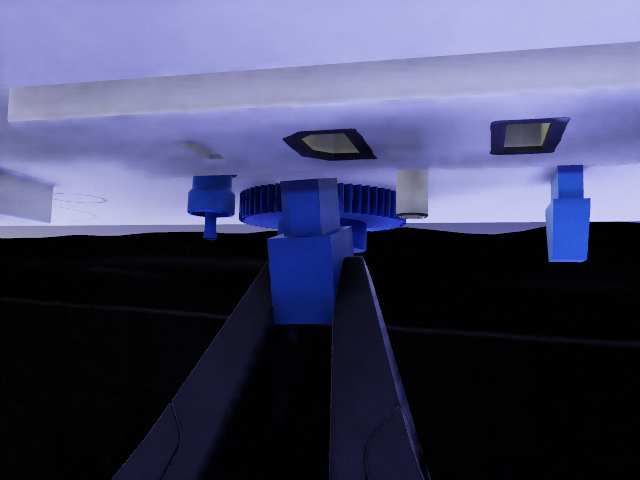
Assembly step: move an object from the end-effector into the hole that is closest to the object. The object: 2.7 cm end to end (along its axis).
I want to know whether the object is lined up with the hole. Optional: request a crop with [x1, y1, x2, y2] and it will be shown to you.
[170, 50, 480, 360]
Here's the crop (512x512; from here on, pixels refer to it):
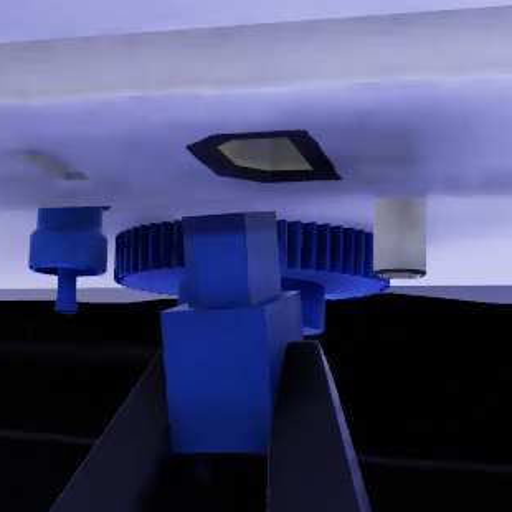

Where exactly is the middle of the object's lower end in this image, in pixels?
[228, 213]

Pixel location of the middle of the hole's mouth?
[263, 159]

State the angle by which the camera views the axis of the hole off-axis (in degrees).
75.7

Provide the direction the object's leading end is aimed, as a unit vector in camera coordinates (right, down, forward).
[-0.07, -0.99, -0.09]

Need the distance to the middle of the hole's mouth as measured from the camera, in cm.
12.6 cm

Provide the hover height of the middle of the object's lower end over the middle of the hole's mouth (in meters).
0.0067

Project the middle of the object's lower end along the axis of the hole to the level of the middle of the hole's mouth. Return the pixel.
[230, 158]

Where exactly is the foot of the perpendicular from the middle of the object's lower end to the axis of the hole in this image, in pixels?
[262, 214]

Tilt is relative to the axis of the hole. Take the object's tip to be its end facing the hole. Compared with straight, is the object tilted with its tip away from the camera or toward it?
It's tilted with its tip toward the camera.

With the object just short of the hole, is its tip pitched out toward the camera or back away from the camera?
Out toward the camera

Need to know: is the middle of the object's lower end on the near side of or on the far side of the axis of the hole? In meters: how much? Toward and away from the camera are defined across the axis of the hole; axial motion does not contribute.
0.0000 m

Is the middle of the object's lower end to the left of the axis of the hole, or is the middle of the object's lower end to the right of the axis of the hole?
left

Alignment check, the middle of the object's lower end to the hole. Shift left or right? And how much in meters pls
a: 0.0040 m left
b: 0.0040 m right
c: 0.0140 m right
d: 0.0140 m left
b

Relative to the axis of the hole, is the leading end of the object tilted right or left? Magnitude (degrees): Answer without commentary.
5.6° left

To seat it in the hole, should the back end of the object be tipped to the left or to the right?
left

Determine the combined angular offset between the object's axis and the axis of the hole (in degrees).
12.3
